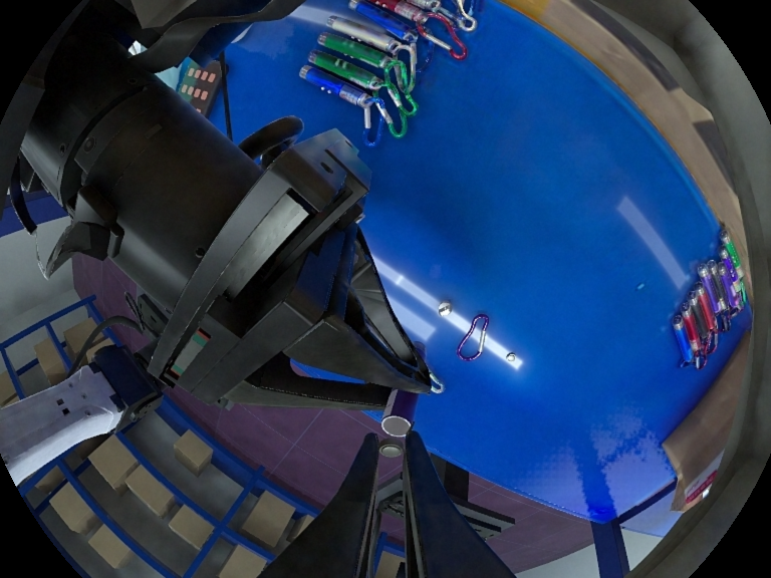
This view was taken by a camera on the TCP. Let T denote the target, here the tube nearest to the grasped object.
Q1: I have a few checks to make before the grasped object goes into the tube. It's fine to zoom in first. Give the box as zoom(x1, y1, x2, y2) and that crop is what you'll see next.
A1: zoom(340, 350, 450, 460)
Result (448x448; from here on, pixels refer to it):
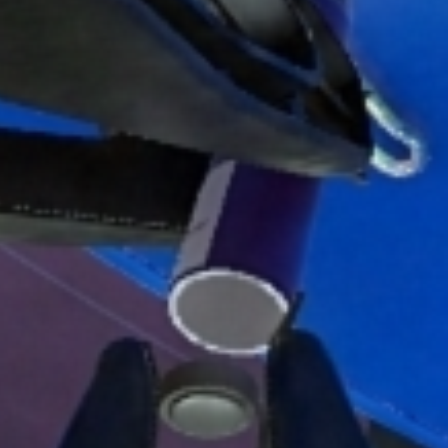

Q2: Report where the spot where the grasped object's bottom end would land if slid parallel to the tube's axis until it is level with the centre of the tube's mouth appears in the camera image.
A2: [234, 298]

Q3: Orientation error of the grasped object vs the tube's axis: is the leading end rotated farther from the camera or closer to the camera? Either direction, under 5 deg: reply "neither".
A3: neither

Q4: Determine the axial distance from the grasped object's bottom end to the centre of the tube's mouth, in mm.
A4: 11.5

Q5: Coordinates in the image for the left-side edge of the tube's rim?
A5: [176, 298]

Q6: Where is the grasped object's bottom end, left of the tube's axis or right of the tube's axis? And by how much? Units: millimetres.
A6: 0.0 mm

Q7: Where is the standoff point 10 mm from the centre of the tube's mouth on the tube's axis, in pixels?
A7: [207, 388]

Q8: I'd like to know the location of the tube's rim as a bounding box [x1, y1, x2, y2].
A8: [176, 274, 284, 349]

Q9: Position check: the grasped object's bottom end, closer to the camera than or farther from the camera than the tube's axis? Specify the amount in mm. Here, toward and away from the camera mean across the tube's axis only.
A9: 2.3 mm closer

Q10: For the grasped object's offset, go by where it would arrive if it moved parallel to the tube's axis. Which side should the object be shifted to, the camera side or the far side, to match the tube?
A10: The far side, 2.3 mm.

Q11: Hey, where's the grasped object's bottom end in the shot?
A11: [208, 386]

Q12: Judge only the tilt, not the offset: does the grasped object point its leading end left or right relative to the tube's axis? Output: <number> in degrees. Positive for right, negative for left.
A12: -11

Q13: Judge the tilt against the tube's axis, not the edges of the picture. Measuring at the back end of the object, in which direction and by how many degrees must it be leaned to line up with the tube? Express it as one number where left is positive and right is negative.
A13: +11°

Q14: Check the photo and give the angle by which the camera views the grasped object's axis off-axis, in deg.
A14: 53

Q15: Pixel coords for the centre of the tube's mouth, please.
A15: [229, 313]

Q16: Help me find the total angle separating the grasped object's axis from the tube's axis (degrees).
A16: 11
